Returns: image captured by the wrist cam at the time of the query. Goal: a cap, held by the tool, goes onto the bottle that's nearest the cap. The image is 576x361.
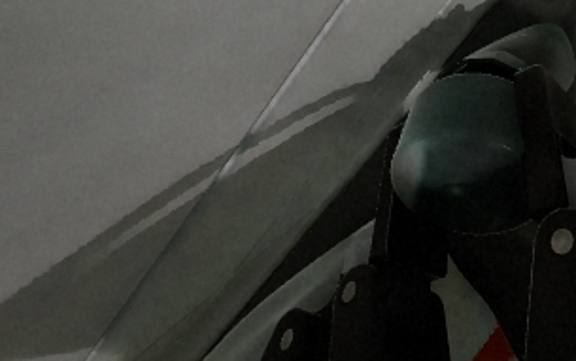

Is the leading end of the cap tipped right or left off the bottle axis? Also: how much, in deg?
4° left

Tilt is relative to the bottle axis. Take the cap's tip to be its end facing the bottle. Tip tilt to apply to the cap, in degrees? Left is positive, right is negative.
-4°

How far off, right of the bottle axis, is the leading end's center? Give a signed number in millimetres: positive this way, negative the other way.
0

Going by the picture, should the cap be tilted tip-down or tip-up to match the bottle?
tip-down

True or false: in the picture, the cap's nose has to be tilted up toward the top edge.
False
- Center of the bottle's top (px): (483, 111)
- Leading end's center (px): (475, 121)
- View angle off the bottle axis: 19°
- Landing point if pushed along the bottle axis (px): (482, 112)
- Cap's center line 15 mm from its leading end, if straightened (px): (462, 139)
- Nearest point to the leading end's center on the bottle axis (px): (476, 120)
